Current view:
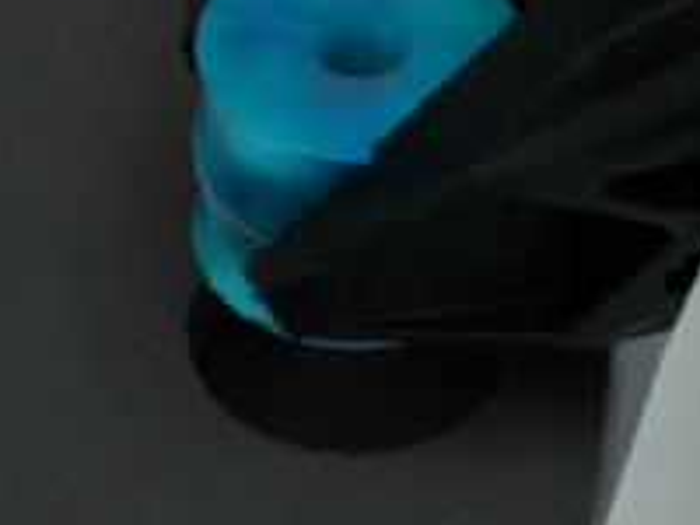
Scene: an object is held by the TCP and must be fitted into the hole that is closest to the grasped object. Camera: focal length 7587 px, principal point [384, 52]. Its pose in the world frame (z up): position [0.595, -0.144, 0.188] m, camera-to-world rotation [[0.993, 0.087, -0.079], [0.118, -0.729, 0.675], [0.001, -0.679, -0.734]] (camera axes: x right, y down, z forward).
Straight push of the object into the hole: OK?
Not yet. Swing the object's rear end 4.4 deg closer to the camera, pivoting on its bottom. Then guide it straight in.

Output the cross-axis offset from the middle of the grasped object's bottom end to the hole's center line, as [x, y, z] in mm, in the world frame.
[-0.1, 0.1, 0.0]

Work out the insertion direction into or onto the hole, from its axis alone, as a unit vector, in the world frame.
[0.00, 0.00, -1.00]

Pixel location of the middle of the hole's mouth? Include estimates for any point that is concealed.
[351, 327]

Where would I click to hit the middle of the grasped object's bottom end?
[353, 233]

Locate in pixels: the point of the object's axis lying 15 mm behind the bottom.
[360, 60]

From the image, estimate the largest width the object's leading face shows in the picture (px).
324 px

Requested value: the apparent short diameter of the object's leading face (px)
225 px

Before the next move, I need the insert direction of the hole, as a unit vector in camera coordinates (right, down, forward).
[0.00, 0.68, 0.73]

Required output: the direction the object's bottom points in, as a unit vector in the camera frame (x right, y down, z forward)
[-0.03, 0.73, 0.68]

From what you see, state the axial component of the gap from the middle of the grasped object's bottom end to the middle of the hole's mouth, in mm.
9.2 mm

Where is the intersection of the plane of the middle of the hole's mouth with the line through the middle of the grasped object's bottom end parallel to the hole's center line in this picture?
[353, 328]

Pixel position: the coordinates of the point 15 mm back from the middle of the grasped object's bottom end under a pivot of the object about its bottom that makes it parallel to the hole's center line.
[352, 73]
